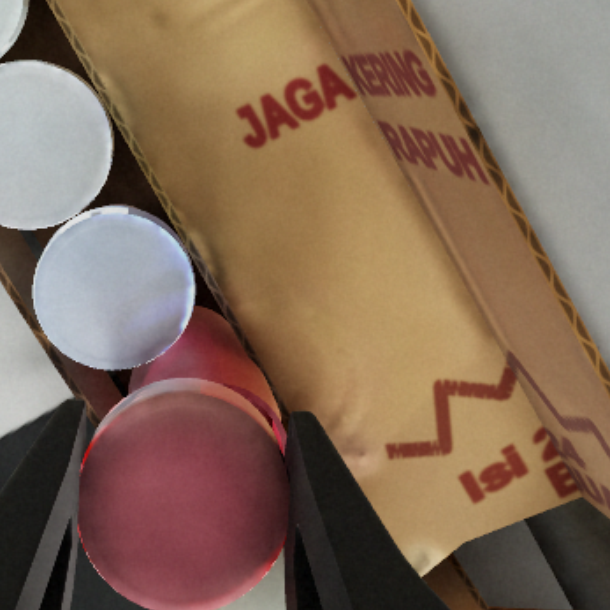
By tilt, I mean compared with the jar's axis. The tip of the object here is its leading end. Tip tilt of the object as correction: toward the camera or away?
As correction, the tip should be tilted 10° toward the camera.
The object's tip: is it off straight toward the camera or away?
Away, by 10°.
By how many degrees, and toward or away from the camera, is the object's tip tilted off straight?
10 degrees, away from the camera.
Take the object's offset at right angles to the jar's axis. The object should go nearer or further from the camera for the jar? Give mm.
Further, 1 mm.
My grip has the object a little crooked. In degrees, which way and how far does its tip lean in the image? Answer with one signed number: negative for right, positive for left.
-3°
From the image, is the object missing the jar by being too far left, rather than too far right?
Yes
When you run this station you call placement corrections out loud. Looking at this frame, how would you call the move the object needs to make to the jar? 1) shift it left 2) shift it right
2
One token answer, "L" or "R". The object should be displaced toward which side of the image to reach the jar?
R
